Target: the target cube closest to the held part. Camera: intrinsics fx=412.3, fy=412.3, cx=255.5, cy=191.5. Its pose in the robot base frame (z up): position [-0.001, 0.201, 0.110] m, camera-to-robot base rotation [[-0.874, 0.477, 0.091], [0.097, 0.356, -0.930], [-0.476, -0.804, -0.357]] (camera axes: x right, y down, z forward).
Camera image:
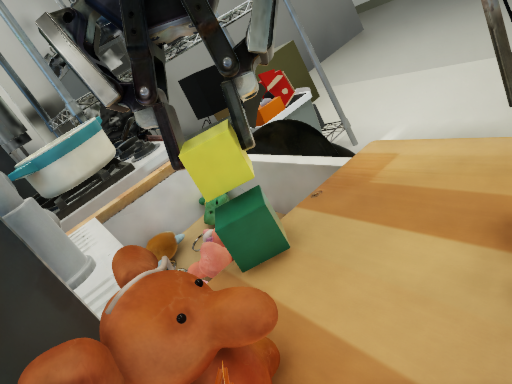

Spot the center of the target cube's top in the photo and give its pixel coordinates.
(237, 206)
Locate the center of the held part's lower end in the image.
(230, 181)
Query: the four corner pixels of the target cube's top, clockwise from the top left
(214, 208), (259, 183), (265, 203), (214, 231)
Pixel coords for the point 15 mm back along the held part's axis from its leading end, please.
(217, 159)
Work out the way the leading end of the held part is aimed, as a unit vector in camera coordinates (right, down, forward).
[0.46, 0.82, 0.34]
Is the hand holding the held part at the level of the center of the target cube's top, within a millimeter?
no
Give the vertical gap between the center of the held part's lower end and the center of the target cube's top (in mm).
8.3
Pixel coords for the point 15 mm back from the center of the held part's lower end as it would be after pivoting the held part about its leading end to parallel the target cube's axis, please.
(217, 159)
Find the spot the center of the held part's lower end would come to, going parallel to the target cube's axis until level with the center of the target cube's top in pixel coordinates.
(237, 193)
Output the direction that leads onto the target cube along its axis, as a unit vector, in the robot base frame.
[0.00, 0.00, -1.00]
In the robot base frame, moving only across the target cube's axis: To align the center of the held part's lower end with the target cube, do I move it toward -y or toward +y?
+y
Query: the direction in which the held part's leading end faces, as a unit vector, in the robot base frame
[0.02, 0.02, -1.00]
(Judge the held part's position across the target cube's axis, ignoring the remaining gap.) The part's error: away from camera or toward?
Away from the camera.
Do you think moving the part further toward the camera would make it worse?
No
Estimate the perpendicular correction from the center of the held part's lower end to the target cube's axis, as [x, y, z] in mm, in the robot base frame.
[1.1, 17.5, 0.0]
